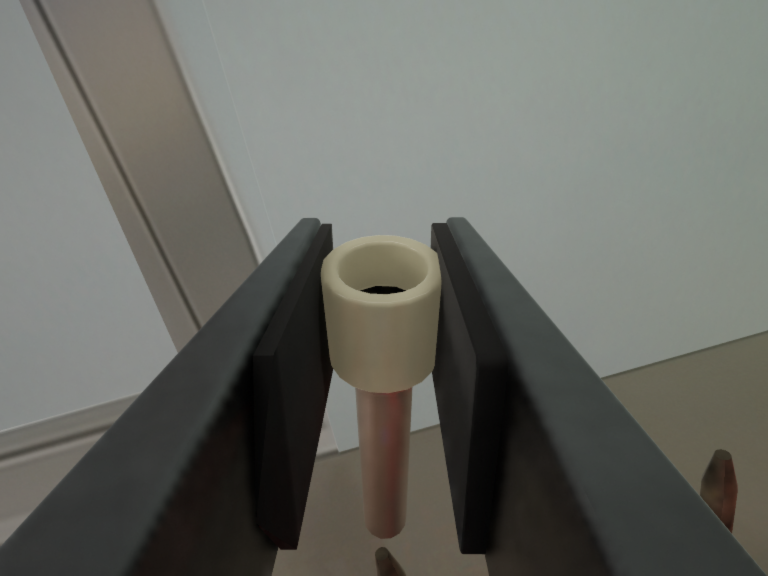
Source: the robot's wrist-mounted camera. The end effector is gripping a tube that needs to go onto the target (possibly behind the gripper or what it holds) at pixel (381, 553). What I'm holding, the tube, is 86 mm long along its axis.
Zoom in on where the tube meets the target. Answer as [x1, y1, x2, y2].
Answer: [340, 416, 500, 576]
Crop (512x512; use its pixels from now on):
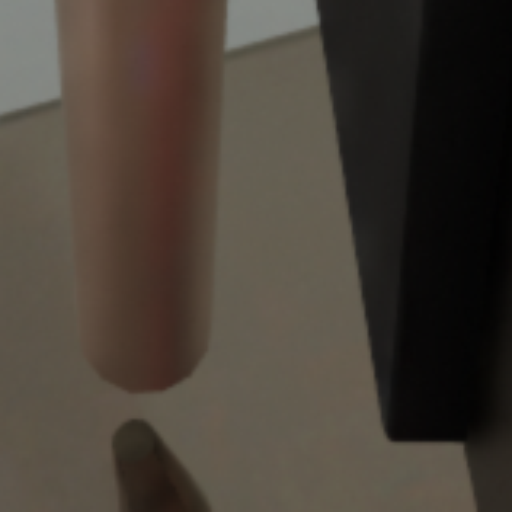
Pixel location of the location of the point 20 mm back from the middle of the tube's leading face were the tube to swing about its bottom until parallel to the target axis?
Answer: (88, 164)
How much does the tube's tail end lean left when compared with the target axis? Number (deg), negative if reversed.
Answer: -9
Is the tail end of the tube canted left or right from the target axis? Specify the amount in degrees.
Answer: 9° right
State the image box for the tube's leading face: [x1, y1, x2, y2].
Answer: [76, 258, 212, 392]
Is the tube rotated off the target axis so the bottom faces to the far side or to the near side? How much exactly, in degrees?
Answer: 15° to the far side
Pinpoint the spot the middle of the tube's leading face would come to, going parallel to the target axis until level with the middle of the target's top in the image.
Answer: (164, 378)
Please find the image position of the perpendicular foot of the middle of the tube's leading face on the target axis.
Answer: (112, 384)
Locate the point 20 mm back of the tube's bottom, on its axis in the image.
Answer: (143, 199)
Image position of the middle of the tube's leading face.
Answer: (144, 322)
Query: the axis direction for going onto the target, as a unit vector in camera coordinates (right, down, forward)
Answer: [0.23, 0.88, 0.42]
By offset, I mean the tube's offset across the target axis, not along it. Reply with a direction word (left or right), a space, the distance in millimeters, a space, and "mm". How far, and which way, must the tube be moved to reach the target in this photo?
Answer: left 4.4 mm
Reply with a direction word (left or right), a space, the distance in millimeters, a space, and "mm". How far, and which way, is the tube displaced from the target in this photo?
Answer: right 4.4 mm
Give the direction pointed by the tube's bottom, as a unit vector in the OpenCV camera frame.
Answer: [0.01, 0.80, 0.60]
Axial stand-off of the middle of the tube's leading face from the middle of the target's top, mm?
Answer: 7.8 mm
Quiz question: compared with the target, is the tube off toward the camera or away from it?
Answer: Away from it
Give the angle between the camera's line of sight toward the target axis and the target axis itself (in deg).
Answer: 36
